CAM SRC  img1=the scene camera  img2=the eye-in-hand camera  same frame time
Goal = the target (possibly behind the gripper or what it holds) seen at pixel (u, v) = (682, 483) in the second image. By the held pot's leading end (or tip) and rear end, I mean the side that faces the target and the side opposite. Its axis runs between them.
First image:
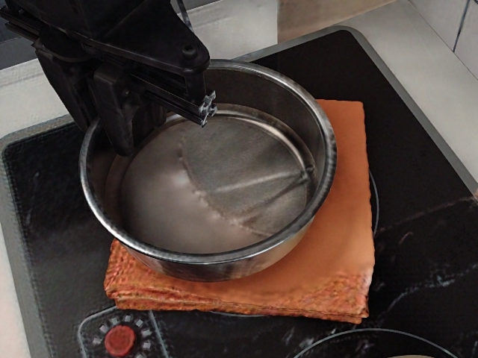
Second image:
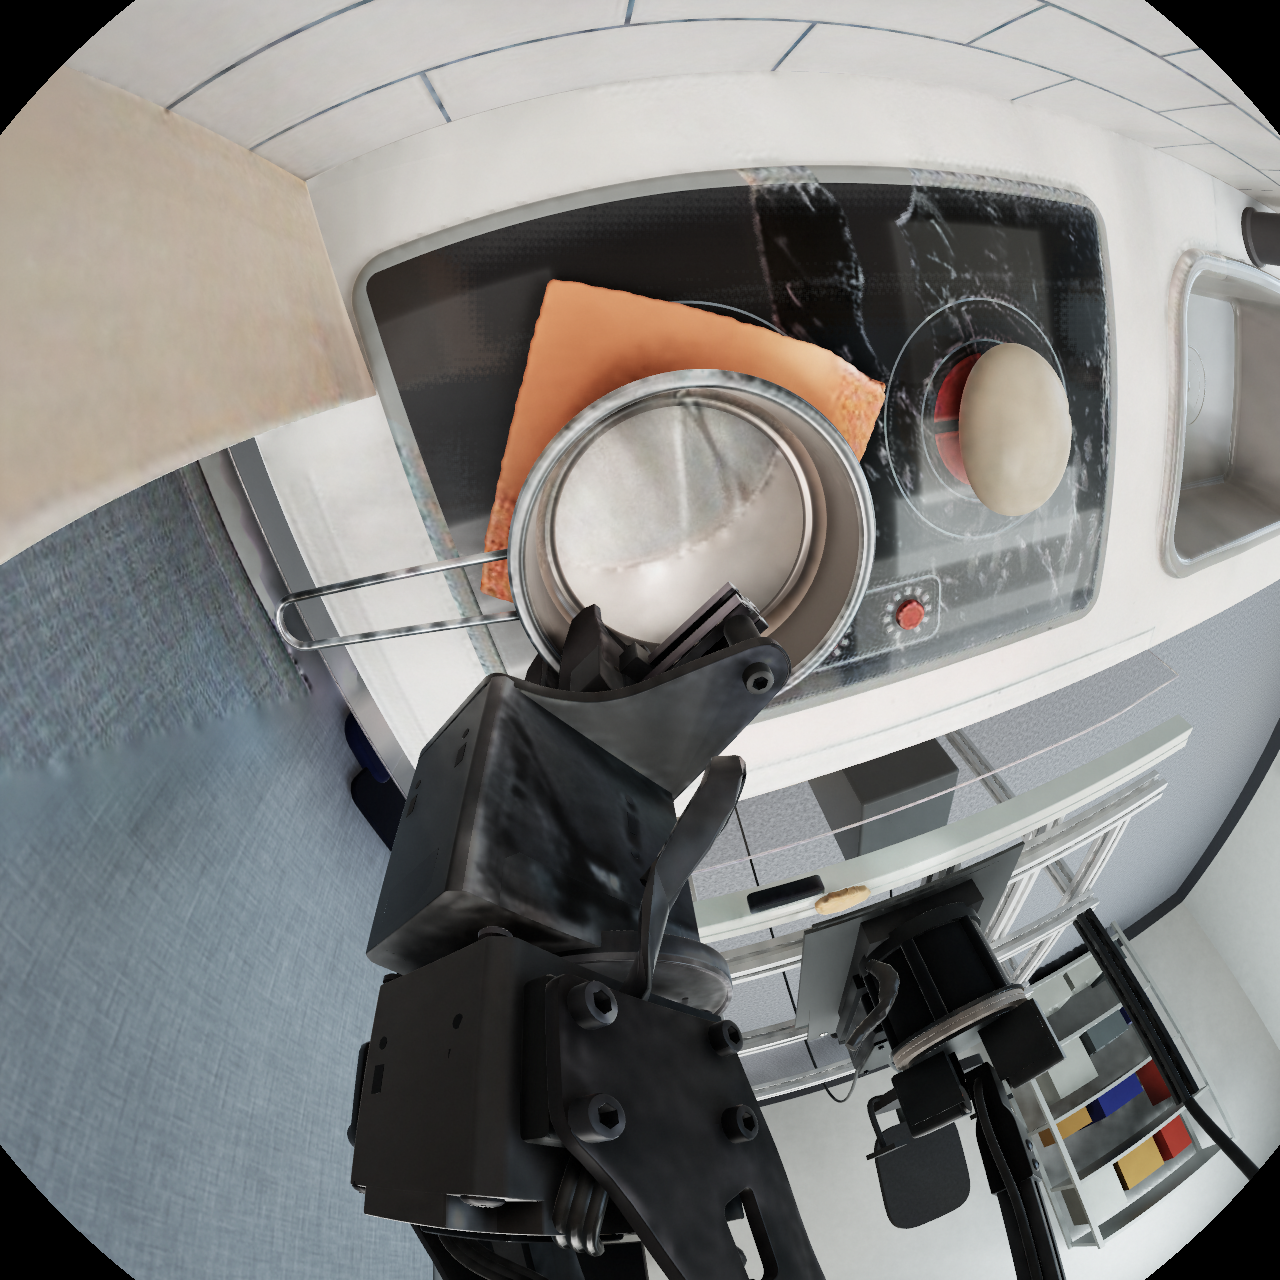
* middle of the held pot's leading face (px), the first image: (212, 191)
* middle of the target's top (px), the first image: (247, 188)
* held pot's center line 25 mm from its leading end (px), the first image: (208, 155)
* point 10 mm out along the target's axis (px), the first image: (246, 174)
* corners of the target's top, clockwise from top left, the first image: (148, 90), (372, 99), (375, 316), (97, 295)
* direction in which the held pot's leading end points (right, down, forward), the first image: [0.04, 0.58, 0.81]
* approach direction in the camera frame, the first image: [0.05, 0.57, 0.82]
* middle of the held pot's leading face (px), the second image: (683, 532)
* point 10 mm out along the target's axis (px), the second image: (688, 491)
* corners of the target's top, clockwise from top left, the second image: (548, 263), (890, 378), (778, 663), (474, 605)
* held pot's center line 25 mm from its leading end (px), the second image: (700, 561)
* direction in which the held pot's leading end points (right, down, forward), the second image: [-0.11, -0.48, 0.87]
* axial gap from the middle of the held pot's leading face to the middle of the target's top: 2.4 mm
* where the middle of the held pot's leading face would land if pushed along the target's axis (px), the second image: (682, 529)
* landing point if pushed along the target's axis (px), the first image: (213, 194)
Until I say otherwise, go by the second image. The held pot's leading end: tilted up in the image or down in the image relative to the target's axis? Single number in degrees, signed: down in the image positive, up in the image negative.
1
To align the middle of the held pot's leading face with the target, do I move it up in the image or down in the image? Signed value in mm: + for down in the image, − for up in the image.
-14.8
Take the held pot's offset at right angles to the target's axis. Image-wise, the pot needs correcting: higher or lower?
Higher
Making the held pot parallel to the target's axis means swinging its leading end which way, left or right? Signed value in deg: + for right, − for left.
0
